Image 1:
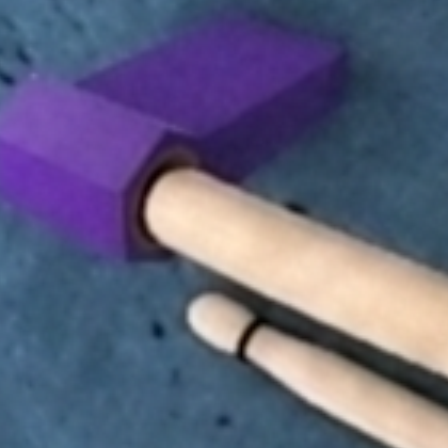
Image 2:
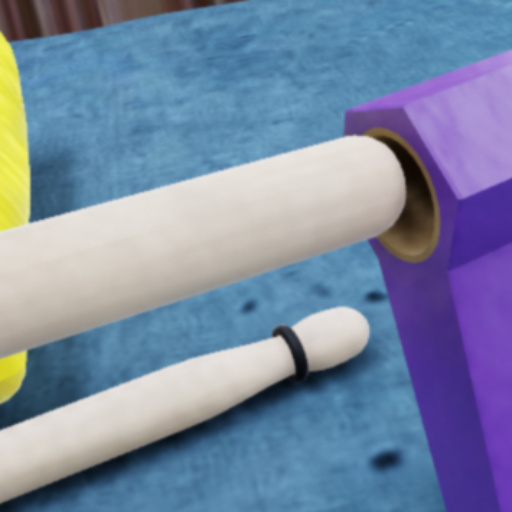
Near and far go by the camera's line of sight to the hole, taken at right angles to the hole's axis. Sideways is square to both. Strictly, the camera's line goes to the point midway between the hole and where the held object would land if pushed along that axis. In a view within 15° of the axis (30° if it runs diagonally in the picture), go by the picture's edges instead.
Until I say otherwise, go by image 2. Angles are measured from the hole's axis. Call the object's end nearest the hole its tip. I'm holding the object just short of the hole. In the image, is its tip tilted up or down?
Down

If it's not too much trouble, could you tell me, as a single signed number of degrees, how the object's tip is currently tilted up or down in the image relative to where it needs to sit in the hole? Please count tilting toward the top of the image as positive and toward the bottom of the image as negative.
-4.6°

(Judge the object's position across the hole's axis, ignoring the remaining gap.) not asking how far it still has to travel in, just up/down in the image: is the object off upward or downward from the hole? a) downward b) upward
b

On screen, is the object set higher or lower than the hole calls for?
higher

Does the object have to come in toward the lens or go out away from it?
out

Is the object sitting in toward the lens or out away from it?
in

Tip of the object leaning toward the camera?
No

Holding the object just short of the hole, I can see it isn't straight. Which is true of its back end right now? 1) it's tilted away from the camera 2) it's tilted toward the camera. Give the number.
2

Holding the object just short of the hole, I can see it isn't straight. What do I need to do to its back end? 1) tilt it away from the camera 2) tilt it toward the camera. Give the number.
1
